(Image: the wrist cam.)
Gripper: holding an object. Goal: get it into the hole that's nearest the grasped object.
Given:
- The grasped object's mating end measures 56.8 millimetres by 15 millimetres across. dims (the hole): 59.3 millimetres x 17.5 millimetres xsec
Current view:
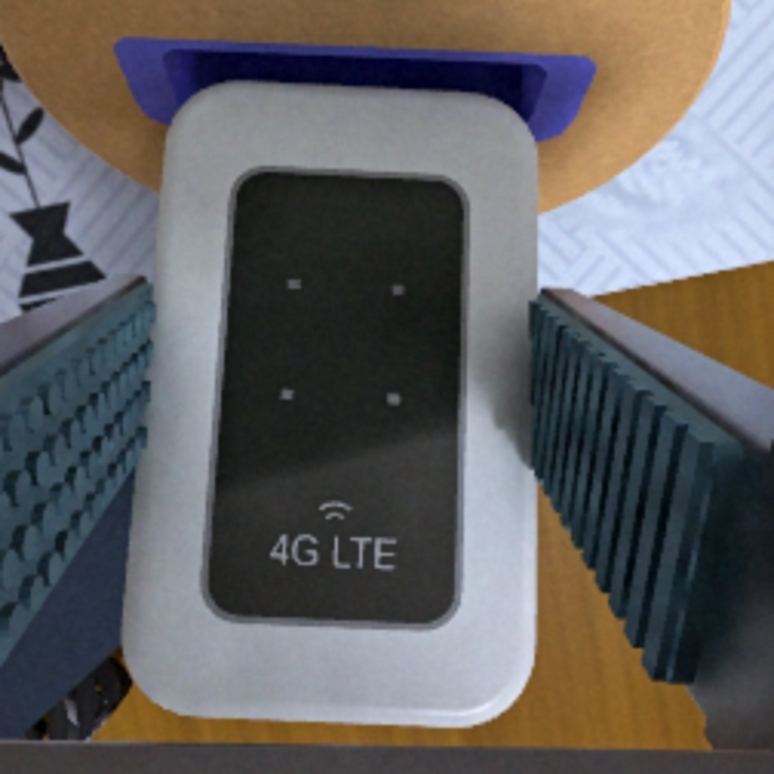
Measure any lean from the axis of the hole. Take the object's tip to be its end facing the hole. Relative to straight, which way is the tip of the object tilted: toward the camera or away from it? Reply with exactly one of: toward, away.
toward
